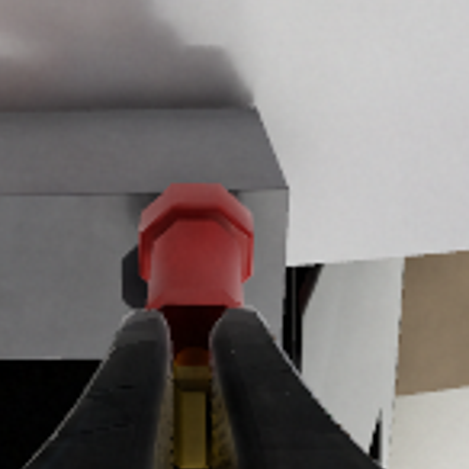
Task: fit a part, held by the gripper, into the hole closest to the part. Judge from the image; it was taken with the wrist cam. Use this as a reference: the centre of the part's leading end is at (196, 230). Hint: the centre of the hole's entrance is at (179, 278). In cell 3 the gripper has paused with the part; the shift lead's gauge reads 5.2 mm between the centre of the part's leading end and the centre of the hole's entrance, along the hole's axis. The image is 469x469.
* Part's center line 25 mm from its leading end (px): (195, 305)
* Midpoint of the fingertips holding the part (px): (193, 369)
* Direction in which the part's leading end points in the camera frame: [0.02, -0.34, 0.94]
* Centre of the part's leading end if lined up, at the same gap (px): (181, 293)
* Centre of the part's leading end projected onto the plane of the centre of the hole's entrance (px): (194, 217)
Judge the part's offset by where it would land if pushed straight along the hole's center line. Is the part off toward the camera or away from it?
toward
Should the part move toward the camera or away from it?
away
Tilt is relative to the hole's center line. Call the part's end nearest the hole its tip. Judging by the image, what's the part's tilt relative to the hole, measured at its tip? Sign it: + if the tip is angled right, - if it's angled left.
4°
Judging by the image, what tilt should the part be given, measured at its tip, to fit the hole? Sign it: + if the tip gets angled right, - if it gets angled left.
-4°
